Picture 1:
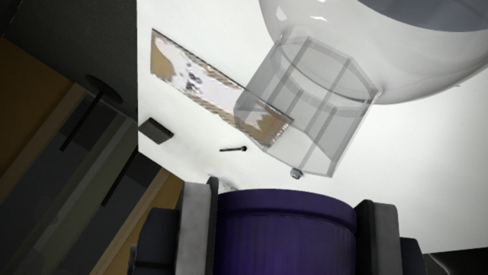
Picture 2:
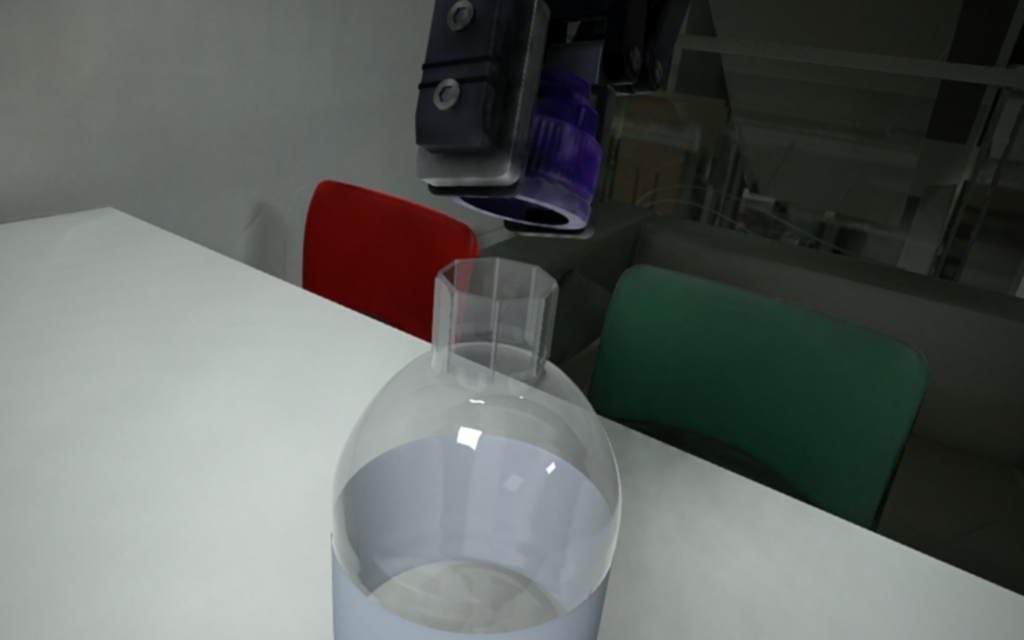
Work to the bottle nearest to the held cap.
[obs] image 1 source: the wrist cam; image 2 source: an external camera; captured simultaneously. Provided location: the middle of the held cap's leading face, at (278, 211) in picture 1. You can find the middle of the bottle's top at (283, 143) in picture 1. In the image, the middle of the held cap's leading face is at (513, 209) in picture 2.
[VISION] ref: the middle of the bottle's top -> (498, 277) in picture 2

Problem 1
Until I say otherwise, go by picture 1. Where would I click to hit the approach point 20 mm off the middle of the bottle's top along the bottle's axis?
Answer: (235, 221)
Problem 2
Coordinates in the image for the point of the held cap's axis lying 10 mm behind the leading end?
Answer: (276, 259)
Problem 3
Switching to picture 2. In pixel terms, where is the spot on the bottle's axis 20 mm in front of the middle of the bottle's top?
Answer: (506, 187)
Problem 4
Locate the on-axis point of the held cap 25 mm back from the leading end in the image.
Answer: (540, 99)
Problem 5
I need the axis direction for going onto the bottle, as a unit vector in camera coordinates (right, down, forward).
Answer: [-0.09, 0.90, 0.42]
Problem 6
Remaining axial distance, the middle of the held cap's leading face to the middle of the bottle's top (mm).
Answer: 13.7 mm
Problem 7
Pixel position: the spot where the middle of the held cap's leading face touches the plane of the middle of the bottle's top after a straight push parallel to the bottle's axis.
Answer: (508, 268)
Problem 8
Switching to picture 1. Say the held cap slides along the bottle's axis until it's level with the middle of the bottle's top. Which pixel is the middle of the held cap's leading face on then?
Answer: (309, 157)
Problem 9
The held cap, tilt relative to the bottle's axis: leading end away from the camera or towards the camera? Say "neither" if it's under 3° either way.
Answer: away
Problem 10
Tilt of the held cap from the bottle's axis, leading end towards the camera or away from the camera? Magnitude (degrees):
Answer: away, 5°
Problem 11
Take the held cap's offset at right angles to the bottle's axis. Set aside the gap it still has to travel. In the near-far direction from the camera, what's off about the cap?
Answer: It's too near the camera.
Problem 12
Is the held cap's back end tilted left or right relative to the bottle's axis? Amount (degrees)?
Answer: right, 27°
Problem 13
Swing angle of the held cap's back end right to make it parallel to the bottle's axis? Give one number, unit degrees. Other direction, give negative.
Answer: -27
